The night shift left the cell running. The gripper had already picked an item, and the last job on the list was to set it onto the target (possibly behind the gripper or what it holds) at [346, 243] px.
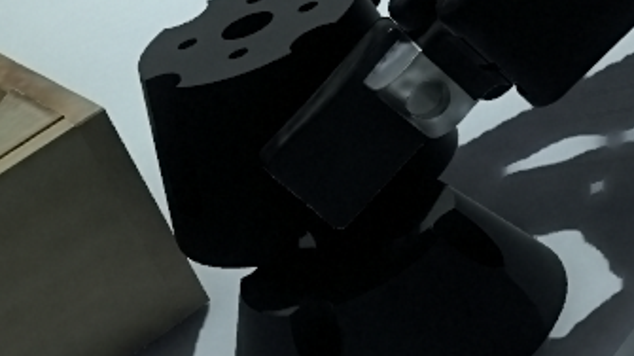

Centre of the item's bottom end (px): (316, 183)
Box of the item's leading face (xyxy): [176, 103, 458, 268]
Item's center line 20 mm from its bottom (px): (280, 100)
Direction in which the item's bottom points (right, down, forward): [0.33, 0.81, 0.50]
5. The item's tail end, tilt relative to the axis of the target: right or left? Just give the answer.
Right
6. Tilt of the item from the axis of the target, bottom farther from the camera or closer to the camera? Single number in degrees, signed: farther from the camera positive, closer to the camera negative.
0
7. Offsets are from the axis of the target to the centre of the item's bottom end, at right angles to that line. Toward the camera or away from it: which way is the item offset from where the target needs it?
Away
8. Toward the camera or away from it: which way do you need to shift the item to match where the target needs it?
Toward
